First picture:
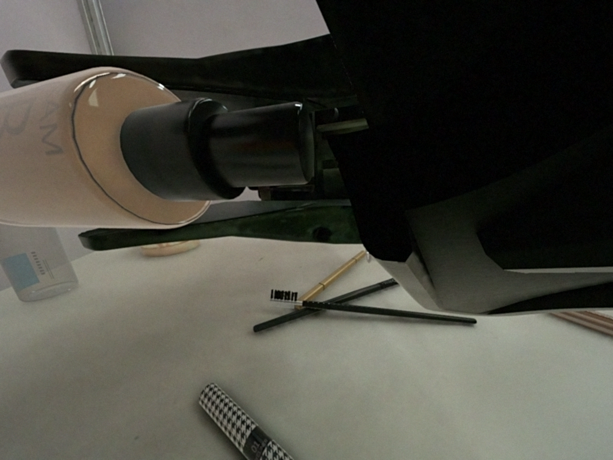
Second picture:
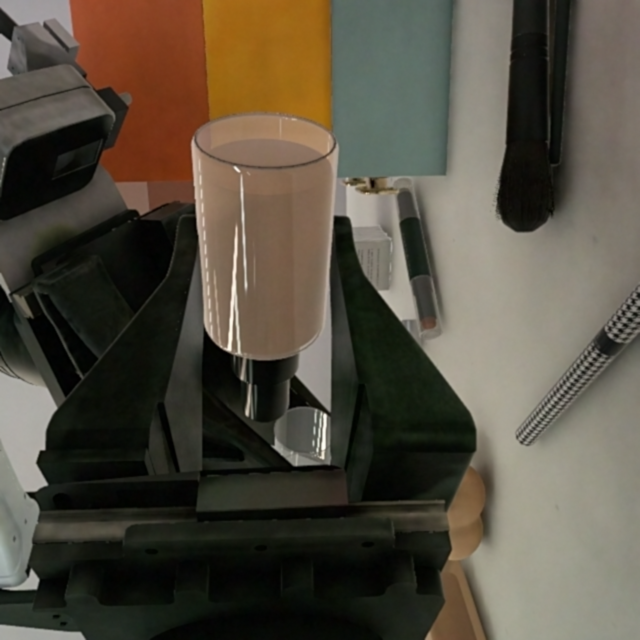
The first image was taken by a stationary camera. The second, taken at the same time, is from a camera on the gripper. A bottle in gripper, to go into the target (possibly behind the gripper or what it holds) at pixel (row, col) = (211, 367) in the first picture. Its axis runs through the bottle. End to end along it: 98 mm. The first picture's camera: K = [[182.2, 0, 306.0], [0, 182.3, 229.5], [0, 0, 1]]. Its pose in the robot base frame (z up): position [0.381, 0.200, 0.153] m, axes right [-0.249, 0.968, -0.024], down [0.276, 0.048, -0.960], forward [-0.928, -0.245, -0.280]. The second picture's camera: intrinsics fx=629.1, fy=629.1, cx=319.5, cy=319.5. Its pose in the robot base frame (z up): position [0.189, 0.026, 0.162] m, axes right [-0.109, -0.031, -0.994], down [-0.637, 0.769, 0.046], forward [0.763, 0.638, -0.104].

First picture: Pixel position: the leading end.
(308, 145)

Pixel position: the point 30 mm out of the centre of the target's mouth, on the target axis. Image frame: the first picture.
(248, 214)

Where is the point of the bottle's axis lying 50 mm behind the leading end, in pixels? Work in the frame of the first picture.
(135, 162)

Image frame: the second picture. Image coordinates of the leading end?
(265, 407)

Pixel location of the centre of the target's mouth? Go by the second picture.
(305, 429)

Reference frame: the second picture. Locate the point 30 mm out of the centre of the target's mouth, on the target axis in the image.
(311, 370)

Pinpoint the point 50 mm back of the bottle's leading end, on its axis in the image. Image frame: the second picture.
(265, 290)

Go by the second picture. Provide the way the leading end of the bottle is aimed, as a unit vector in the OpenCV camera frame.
[-0.06, 0.79, 0.61]

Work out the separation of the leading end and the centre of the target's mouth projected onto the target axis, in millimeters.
12.5 mm

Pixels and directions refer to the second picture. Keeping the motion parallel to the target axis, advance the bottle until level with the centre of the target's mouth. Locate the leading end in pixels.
(264, 430)

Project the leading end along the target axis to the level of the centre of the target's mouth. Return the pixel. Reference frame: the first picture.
(368, 138)

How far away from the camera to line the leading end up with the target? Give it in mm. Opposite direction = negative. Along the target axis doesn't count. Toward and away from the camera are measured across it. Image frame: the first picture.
0.2

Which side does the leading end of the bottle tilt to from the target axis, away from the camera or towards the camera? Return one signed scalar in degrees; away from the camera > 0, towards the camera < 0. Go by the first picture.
2

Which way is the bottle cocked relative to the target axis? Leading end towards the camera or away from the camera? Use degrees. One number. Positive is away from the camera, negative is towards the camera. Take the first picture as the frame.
2

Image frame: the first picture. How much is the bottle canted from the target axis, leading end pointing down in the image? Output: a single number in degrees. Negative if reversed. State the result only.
1

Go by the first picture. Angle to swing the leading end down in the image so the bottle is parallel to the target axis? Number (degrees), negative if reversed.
-1

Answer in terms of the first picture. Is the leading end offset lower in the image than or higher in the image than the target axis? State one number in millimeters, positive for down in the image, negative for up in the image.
-14.9

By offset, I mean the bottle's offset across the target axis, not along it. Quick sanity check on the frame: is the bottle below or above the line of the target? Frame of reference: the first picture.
Above

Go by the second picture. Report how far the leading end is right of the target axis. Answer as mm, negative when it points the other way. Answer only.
-14.8

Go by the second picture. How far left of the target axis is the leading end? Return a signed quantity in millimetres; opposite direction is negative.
14.8

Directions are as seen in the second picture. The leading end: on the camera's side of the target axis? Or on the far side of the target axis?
camera's side

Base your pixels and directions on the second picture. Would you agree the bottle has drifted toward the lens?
Yes

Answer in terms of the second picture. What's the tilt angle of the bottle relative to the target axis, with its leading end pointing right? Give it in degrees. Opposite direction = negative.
1

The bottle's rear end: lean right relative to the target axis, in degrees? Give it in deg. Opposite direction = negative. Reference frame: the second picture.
-1
